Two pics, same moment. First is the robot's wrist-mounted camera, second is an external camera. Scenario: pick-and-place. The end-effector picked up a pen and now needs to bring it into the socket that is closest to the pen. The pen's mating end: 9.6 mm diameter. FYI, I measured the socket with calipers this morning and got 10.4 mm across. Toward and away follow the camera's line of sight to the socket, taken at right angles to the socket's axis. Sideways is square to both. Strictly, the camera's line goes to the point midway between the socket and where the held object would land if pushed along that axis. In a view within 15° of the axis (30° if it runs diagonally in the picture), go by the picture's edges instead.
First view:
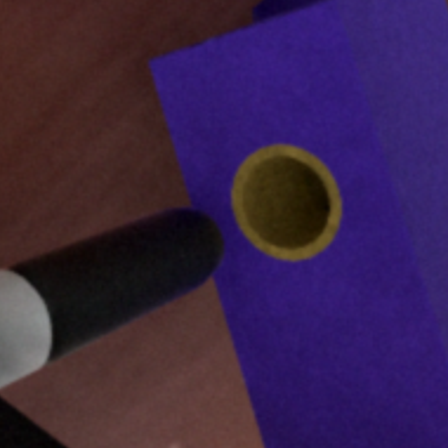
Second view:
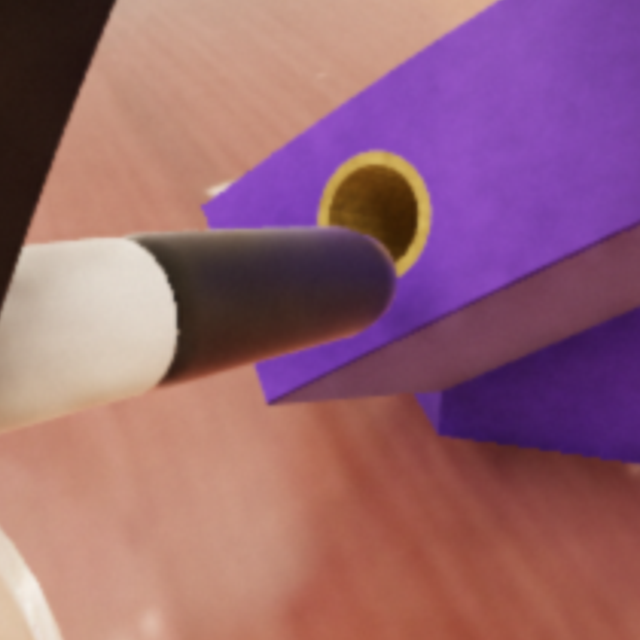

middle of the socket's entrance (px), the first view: (285,202)
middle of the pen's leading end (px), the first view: (200,239)
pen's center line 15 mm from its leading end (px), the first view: (112,278)
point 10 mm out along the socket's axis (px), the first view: (244,220)
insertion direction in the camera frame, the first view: [0.59, -0.10, 0.80]
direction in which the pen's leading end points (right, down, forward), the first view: [0.69, -0.17, 0.70]
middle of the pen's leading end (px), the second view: (363,278)
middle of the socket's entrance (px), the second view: (371,217)
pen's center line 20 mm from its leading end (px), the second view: (214,300)
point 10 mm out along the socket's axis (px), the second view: (305,205)
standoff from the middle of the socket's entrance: 7.2 mm
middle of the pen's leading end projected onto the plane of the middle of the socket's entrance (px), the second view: (408,283)
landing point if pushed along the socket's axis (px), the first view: (230,226)
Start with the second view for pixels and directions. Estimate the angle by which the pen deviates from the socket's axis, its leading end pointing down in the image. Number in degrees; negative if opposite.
-6.5
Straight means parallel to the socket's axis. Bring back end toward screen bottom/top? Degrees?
Toward screen top, 6.5°
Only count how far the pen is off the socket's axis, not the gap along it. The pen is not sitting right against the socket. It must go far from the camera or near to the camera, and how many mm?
Far from the camera, by 5.1 mm.
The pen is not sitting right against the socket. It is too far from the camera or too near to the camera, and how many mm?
Too near to the camera, by 5.1 mm.
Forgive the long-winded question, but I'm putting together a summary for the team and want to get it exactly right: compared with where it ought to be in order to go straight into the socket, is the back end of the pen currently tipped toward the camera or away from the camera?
Toward
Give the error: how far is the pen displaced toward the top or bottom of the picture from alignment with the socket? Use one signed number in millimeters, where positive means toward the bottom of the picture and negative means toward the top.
+5.6 mm
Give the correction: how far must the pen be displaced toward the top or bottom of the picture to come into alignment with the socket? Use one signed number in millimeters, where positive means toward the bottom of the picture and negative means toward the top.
-5.6 mm
